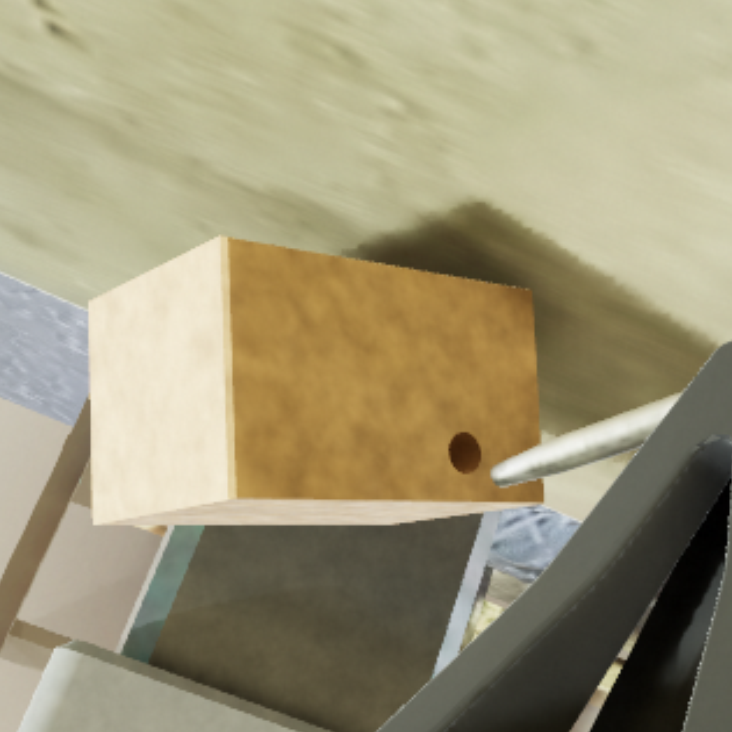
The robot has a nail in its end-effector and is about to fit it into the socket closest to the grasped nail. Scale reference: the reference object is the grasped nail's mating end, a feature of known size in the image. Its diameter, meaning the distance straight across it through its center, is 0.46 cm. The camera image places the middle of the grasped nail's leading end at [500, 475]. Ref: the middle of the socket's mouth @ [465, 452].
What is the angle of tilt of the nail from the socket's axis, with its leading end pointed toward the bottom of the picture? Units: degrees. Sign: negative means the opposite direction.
7
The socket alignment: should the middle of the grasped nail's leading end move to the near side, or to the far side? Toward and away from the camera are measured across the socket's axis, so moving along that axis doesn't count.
Near side
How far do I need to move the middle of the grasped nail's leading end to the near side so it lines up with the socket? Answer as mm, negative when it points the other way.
3.9
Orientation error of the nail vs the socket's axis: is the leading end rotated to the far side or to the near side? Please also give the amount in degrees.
Far side, 1°
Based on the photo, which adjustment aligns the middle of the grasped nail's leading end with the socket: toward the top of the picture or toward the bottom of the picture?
Up
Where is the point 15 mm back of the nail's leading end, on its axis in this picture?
[574, 449]
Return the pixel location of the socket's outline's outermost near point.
[449, 455]
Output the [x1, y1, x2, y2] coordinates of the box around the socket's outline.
[448, 431, 481, 474]
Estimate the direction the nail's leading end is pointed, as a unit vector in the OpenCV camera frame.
[-0.63, 0.23, 0.74]
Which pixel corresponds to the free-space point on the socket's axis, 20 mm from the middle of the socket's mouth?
[570, 433]
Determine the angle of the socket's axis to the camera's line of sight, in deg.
41°
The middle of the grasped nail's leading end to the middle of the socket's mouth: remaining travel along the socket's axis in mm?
1.9 mm
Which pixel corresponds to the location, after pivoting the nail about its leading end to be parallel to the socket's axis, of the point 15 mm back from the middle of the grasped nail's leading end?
[578, 462]
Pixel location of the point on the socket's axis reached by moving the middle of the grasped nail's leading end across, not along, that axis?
[474, 451]
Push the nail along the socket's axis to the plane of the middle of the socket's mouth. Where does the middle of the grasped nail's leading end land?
[490, 477]
